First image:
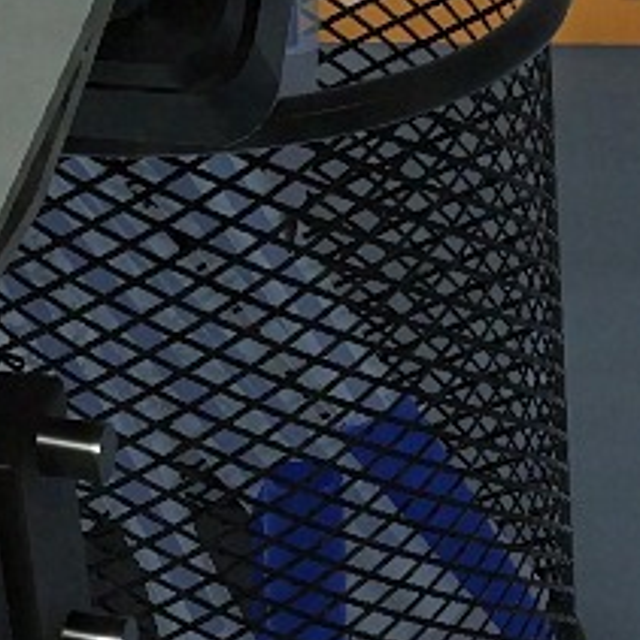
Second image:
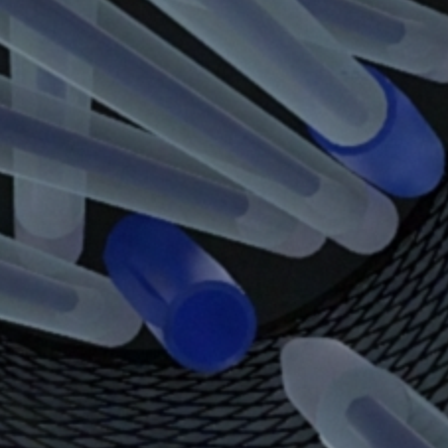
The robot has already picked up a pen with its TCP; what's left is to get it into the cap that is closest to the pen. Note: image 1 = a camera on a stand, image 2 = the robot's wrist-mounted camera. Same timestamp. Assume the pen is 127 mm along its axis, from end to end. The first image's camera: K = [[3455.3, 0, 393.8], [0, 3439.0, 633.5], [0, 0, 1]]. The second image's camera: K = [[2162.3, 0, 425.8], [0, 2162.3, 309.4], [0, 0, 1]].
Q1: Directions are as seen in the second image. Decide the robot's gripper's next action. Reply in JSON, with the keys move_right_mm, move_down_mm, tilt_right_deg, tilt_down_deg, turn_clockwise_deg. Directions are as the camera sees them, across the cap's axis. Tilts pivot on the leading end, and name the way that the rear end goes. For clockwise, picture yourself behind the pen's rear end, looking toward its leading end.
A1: {"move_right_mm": -1.1, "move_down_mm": 5.3, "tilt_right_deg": -1, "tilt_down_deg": 1, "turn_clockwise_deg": 0}
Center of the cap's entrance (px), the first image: (302, 477)
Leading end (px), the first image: (290, 252)
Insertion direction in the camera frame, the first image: [0.02, 0.86, 0.51]
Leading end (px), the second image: (281, 340)
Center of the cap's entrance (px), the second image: (210, 326)
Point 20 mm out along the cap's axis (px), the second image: (254, 381)
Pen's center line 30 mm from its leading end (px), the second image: (384, 432)
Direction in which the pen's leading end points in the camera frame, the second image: [-0.31, -0.21, 0.93]
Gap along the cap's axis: 26.3 mm
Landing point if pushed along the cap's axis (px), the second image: (219, 273)
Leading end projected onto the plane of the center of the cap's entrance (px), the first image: (298, 455)
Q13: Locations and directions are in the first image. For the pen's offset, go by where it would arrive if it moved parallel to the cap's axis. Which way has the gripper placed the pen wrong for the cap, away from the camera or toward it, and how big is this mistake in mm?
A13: Away from the camera, 5.4 mm.
